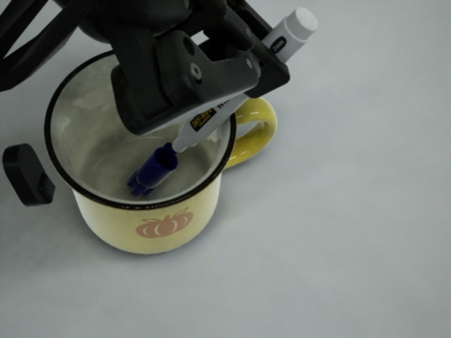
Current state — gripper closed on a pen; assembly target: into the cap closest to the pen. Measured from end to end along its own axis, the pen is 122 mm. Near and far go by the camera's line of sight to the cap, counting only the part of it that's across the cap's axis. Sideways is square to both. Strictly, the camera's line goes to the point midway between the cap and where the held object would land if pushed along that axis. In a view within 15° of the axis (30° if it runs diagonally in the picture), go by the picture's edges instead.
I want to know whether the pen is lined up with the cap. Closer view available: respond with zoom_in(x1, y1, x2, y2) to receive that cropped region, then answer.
zoom_in(110, 110, 210, 210)
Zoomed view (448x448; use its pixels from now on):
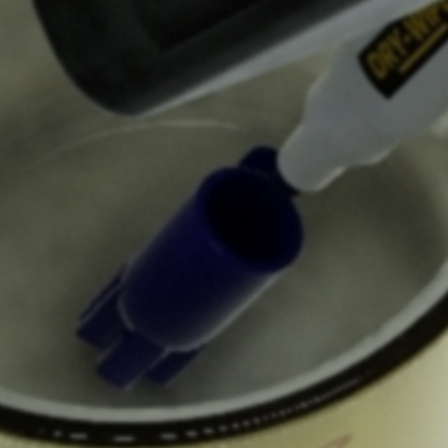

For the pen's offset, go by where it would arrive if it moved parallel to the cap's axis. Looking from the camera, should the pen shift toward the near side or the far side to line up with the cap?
Near side

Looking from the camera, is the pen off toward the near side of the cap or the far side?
Far side
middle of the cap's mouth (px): (251, 218)
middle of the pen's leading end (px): (274, 195)
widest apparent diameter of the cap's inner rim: 103 px
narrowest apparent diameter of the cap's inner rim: 76 px
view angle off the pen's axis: 42°
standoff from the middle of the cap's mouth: 3.2 mm
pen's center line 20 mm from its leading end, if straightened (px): (351, 118)
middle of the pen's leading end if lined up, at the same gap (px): (262, 206)
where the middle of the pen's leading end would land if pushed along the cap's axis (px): (262, 206)
